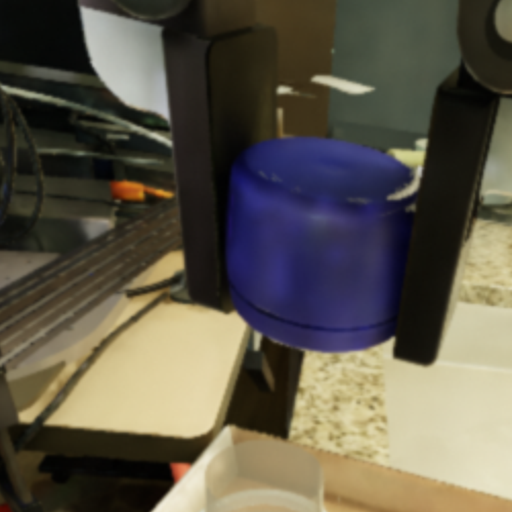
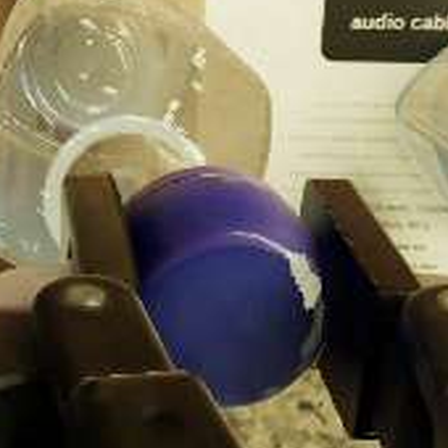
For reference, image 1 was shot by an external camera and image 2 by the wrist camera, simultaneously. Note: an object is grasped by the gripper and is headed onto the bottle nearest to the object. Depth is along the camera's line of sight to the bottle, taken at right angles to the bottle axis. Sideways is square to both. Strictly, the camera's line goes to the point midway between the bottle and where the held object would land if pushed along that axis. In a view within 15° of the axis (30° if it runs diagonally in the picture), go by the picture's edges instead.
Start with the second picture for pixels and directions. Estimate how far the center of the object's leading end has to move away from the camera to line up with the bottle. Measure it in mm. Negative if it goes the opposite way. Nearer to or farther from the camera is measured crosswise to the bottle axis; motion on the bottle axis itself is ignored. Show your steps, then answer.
The second picture: leading end at (199, 253), bottle at (135, 228)
The first picture: leading end at (321, 303), bottle at (265, 473)
Let g be the gap along the axis, d the offset away from the second picture's camera, and s the offset to the right in the second picture
s ≈ 8.5 mm
In the second picture it looks 6.2 mm out along the axis: 0.31 g + 0.95 d - 0.06 s = 6.2
In the first picture it looks 28.9 mm out along the axis: 0.78 g - 0.63 d - 0.01 s = 28.9
Solving: g = 33.9 mm, d = -4.0 mm
Answer: 4.0
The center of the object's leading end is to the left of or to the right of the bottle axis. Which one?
Right
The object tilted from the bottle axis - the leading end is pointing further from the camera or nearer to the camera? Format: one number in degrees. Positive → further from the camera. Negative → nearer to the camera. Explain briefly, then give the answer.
If it were straight, the object would be seen about 20° from end-on
It's seen about 29° from end-on
Its back end leans 29 - 20 = 9° further from the camera, so its leading end points nearer to the camera
Answer: -9
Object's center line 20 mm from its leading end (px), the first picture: (332, 180)
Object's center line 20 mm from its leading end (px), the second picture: (226, 321)
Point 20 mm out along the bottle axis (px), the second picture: (145, 264)
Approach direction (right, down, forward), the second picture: [0.02, -0.29, 0.96]
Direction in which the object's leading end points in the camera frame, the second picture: [-0.03, -0.42, 0.91]
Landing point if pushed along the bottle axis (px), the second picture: (173, 192)
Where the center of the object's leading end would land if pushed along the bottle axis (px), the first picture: (308, 462)
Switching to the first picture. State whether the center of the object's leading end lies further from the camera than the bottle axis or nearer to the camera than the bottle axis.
Further
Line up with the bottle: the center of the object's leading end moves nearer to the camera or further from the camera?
Nearer
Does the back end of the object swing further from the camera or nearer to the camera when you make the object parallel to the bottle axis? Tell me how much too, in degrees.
Further, 9°
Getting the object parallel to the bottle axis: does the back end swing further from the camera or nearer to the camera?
Further
